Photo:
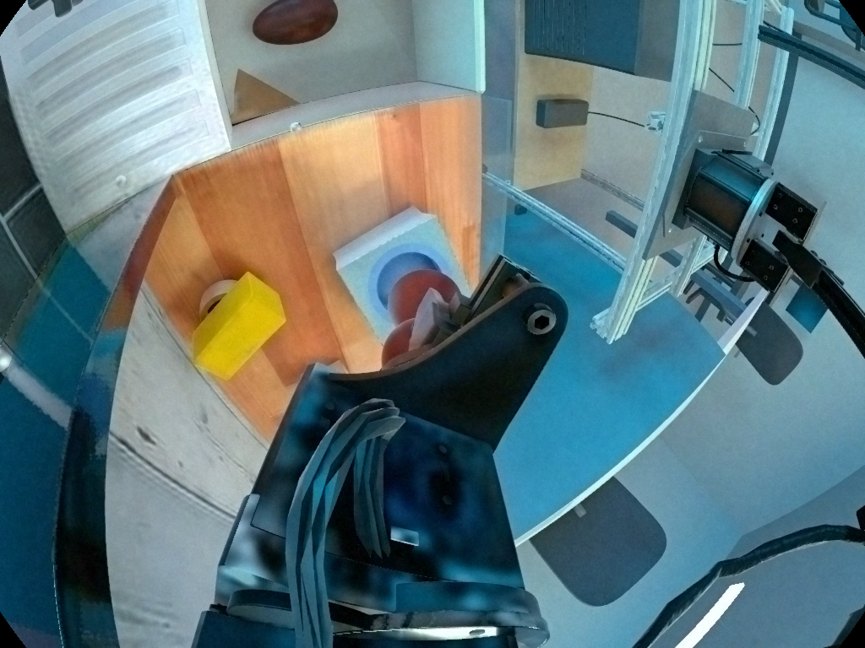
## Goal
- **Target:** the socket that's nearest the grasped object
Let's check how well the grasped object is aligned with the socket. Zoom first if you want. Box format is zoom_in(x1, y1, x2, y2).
zoom_in(340, 220, 470, 350)
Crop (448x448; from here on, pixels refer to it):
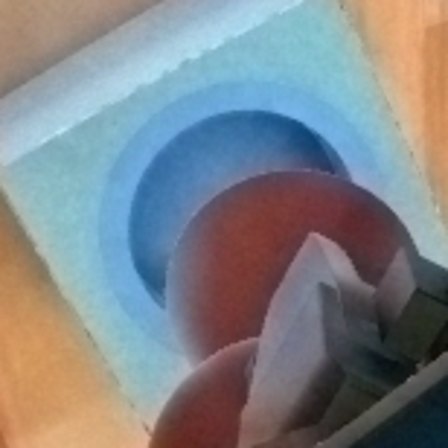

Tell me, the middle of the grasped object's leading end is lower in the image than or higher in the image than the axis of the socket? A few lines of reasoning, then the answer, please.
Leading end at (295, 292), socket at (246, 226)
Gap along the axis ≈ 34.7 mm
Pushed straight in, it lands at (247, 236)
Its miss has a component of 9.6 px toward the bottom of the picture
Scale that way ≈ 5.55 px/mm
Offset = 9.6 / 5.55 = 1.7 mm
=> lower

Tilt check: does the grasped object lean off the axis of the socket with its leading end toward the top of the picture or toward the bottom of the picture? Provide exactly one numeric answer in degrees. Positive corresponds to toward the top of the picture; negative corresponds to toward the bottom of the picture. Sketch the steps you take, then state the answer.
Leading end at (295, 292)
10 mm back along its center line: (294, 318)
If it were straight, that would be at (313, 312)
The difference has a component of 4.5 px toward the bottom of the picture
At about 6.74 px/mm, that's 4.5 / 6.74 = 0.7 mm
Its rear end leans asin(0.7 / 10) = 4° that way, so its leading end points toward the top of the picture
=> 4

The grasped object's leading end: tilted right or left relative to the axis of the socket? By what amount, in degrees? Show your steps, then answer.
Leading end at (295, 292)
10 mm back along its center line: (294, 318)
If it were straight, that would be at (313, 312)
The difference has a component of 17.8 px left
At about 6.89 px/mm, that's 17.8 / 6.89 = 2.6 mm
Its rear end leans asin(2.6 / 10) = 15° that way, so its leading end points right
=> right, 15°
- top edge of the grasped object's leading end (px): (294, 167)
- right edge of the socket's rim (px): (359, 219)
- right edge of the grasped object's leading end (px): (425, 294)
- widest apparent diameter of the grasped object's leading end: 259 px
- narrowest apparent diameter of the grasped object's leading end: 240 px
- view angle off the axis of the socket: 18°
